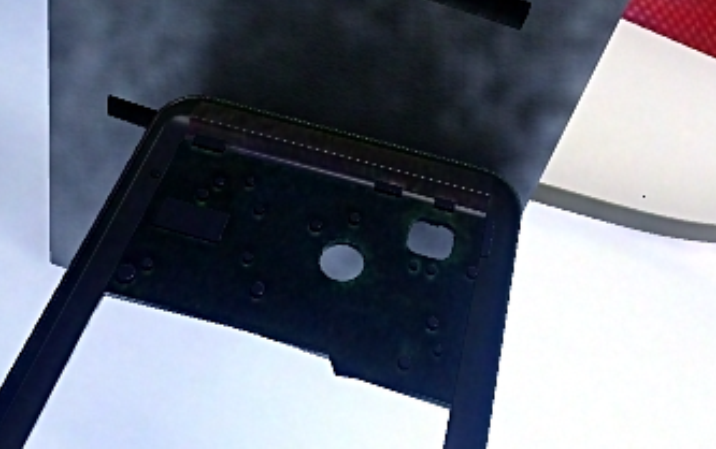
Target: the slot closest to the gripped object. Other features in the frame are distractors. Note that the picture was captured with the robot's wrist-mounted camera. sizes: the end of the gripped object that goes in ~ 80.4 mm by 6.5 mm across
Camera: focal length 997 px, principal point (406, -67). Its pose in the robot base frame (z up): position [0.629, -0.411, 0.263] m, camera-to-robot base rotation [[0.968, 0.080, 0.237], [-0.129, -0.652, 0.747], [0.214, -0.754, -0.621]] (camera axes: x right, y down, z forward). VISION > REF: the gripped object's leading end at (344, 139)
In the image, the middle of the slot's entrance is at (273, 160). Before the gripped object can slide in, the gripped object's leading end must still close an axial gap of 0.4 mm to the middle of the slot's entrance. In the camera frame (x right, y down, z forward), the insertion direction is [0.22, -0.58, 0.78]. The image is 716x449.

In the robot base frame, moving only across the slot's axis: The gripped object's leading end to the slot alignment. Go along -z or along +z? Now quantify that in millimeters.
-z, 15.5 mm
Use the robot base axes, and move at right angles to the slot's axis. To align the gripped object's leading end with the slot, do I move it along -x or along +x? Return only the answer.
-x
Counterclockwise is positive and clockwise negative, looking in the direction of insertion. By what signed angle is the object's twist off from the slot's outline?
+5.2°
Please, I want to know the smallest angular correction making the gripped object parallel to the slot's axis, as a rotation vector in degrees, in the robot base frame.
[0, 0, -1]
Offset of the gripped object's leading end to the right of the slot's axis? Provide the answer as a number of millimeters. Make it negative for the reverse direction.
13.0
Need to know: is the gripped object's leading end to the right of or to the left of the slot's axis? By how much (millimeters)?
right, 13.0 mm
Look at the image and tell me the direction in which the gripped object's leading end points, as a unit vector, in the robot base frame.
[0.34, 0.94, 0.00]
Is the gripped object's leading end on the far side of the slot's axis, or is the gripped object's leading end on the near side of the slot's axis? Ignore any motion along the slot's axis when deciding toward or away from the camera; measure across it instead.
near side
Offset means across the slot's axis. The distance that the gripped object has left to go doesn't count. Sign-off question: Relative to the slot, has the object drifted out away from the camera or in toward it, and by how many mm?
In toward the camera, 16.7 mm
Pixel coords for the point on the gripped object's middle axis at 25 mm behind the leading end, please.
(312, 233)
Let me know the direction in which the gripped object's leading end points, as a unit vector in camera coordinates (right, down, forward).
[0.21, -0.58, 0.78]
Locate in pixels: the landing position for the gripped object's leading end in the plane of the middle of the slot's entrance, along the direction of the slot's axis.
(345, 138)
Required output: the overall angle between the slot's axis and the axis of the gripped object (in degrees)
0.7 degrees
